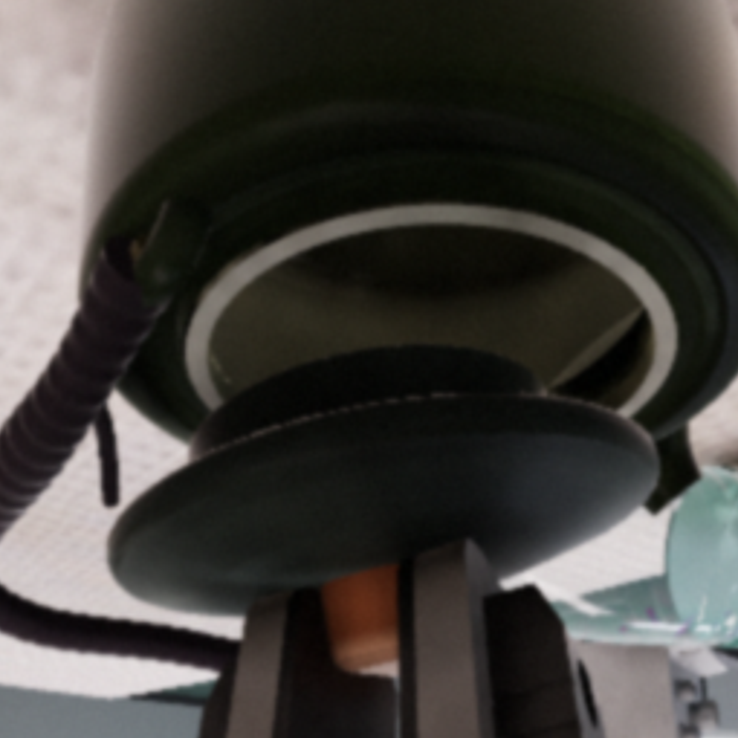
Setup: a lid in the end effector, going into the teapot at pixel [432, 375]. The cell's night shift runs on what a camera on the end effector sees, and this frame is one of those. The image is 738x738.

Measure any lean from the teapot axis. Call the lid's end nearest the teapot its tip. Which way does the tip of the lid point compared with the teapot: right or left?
Left

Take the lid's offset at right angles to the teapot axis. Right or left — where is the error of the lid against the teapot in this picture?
Left

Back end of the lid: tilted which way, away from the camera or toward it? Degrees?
Away from the camera, 3°

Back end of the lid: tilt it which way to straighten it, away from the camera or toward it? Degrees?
Toward the camera, 3°

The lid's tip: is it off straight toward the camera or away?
Toward, by 3°.
